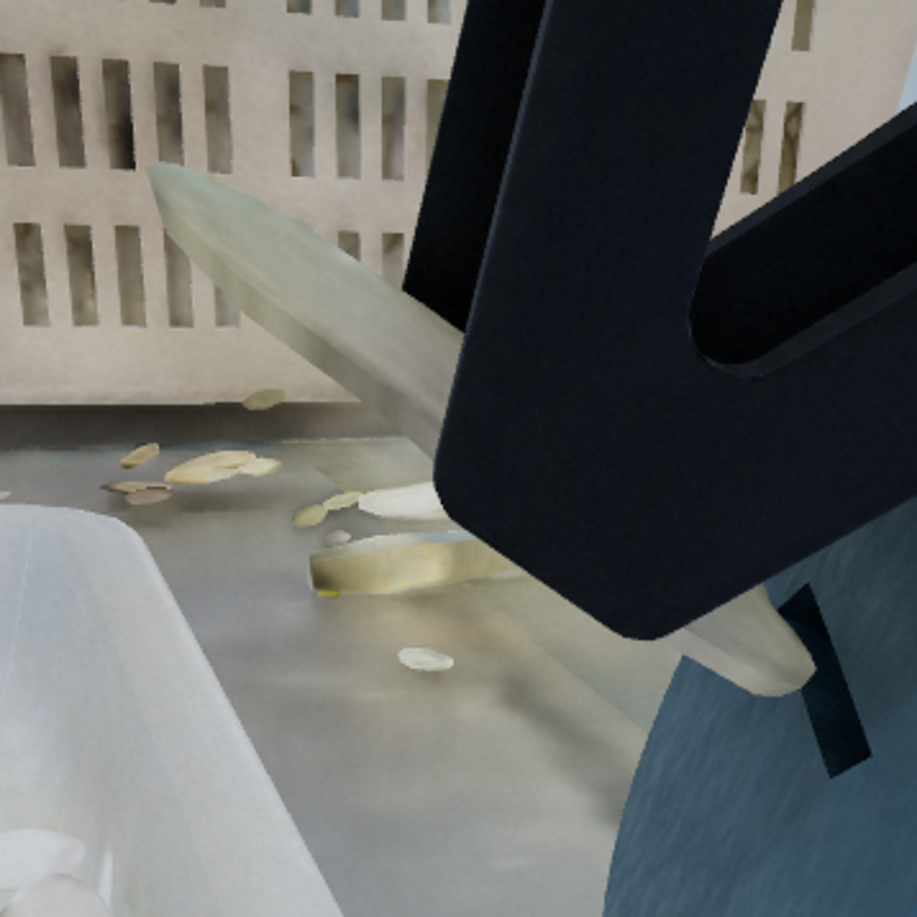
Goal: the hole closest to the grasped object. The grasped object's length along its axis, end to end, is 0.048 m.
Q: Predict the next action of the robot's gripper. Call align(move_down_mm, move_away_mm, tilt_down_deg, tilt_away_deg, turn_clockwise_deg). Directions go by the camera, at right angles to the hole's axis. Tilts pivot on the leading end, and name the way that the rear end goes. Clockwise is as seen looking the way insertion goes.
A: align(0.0, 0.0, 8, 5, 0)
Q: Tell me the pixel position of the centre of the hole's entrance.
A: [819, 675]
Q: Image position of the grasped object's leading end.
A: [803, 667]
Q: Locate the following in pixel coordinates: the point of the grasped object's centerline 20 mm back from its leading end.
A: [565, 488]
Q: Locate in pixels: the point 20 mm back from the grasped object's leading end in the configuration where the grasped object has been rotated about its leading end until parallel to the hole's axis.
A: [533, 525]
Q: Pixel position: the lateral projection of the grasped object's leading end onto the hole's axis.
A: [803, 667]
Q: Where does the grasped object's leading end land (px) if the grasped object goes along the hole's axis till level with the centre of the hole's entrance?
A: [819, 675]
